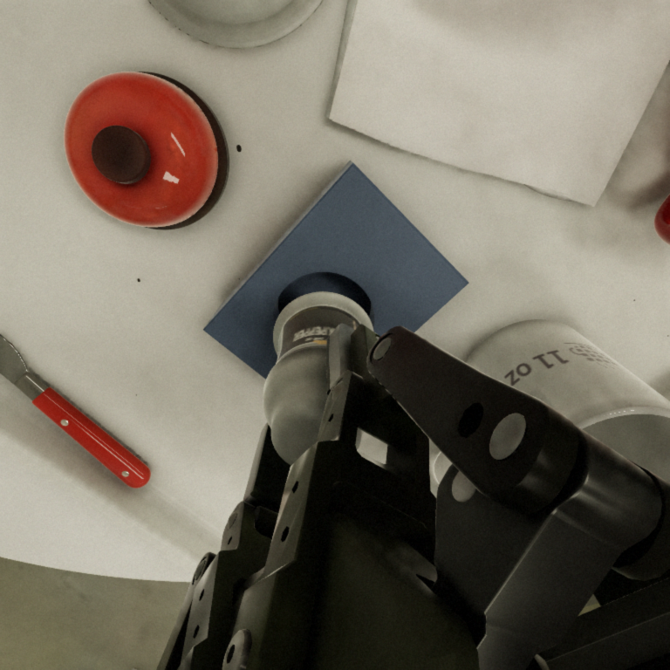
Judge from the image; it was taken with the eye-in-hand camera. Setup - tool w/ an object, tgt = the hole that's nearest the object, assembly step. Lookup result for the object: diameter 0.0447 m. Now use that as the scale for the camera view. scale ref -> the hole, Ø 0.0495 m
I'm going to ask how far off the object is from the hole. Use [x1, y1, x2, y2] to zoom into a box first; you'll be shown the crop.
[220, 210, 480, 470]
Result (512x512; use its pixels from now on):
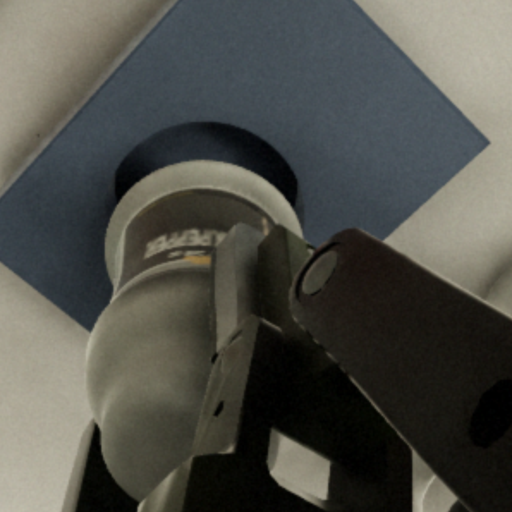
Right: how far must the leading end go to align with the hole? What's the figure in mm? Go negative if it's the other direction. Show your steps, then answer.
Leading end at (204, 251), hole at (204, 219)
Gap along the axis ≈ 20.0 mm
Pushed straight in, it lands at (206, 219)
Its miss has a component of 1.5 px right
Scale that way ≈ 4.04 px/mm
Offset = 1.5 / 4.04 = 0.4 mm
Answer: -0.4
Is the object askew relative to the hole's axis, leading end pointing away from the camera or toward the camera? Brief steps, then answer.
If it were straight, the object would be seen about 23° from end-on
It's seen about 27° from end-on
Its tail end leans 27 - 23 = 4° away from the camera, so its leading end points toward the camera
Answer: toward
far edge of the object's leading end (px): (200, 335)
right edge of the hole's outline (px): (304, 223)
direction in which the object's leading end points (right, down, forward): [0.01, -0.45, 0.89]
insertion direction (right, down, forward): [-0.01, -0.39, 0.92]
